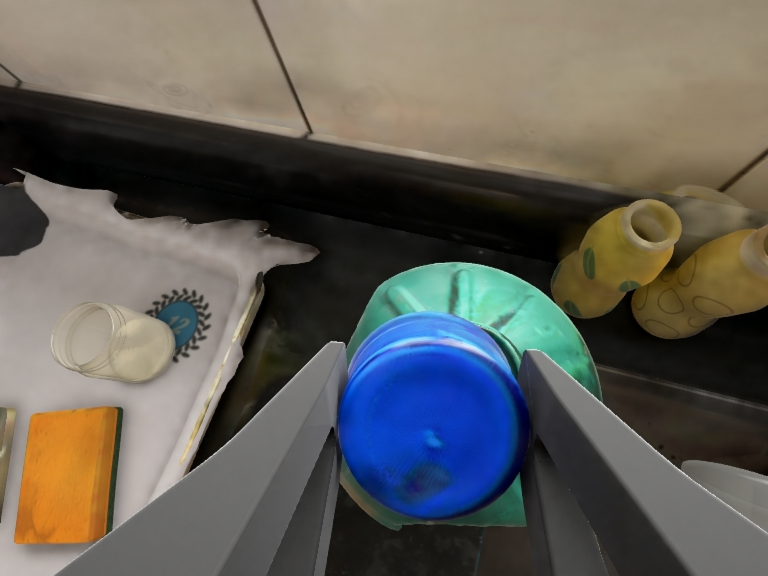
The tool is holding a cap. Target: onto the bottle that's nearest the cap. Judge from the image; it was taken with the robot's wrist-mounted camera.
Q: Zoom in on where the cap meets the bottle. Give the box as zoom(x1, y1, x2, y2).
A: zoom(210, 196, 590, 576)
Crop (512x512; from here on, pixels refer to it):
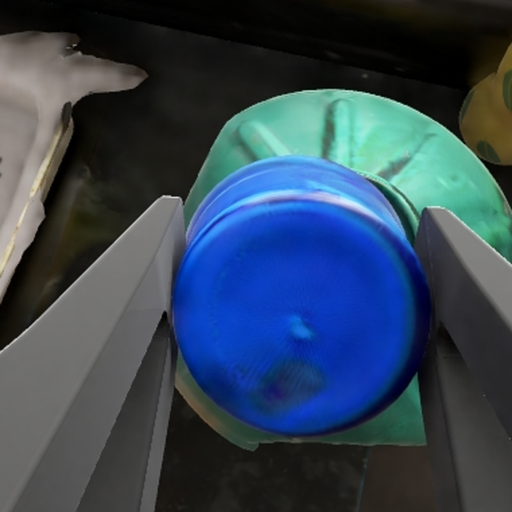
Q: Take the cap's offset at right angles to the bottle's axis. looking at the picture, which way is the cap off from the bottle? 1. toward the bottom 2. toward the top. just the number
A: 1
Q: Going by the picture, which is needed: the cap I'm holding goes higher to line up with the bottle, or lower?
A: higher
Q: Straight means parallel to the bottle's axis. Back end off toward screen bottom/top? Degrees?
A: Toward screen bottom, 23°
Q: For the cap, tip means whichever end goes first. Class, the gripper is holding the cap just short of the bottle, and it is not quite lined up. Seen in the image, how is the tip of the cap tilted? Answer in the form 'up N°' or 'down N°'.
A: up 23°
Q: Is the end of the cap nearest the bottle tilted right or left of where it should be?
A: left
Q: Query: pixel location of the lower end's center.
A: [294, 263]
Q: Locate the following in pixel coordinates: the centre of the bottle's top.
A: [345, 248]
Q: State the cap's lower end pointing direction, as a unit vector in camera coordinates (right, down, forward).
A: [0.06, -0.10, 0.99]
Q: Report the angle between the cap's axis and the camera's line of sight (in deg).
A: 19°
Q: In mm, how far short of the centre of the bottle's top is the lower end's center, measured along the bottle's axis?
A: Hard to tell from nearly end-on: roughly 3 to 14 mm. A side view would settle it.
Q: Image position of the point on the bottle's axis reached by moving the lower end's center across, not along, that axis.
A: [350, 243]
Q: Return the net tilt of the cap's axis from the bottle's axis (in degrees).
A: 23°
